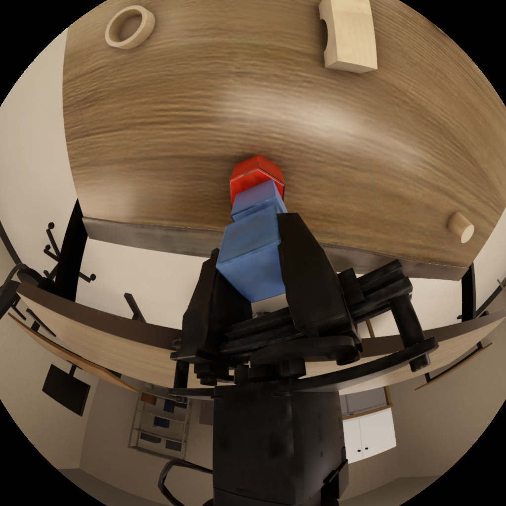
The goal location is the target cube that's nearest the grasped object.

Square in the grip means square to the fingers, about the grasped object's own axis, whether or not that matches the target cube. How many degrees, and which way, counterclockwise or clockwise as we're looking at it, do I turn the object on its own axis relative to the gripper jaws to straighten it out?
7 degrees counterclockwise
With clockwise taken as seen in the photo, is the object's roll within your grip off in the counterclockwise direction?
No
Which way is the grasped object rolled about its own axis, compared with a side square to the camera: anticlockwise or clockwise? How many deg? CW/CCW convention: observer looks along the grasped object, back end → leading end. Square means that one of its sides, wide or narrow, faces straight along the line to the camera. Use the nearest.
27° anticlockwise
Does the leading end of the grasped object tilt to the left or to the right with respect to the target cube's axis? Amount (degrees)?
1° right
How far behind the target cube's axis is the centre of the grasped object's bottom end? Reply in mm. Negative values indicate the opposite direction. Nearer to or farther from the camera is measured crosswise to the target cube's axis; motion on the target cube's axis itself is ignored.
+0.1
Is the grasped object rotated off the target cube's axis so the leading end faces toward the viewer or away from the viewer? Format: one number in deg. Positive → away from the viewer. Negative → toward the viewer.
-1
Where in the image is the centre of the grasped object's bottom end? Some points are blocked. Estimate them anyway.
[262, 236]
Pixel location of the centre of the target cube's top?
[263, 227]
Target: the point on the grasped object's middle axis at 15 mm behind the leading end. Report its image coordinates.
[262, 255]
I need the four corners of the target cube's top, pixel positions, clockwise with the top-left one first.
[228, 215], [276, 195], [295, 238], [252, 253]
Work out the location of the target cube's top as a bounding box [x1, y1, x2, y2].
[228, 195, 295, 253]
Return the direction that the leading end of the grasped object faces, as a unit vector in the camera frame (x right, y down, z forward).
[0.04, -0.65, 0.76]
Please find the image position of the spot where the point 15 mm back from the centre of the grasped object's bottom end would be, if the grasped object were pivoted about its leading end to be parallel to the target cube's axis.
[262, 255]
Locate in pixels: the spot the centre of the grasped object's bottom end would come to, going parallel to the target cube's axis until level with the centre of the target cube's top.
[262, 227]
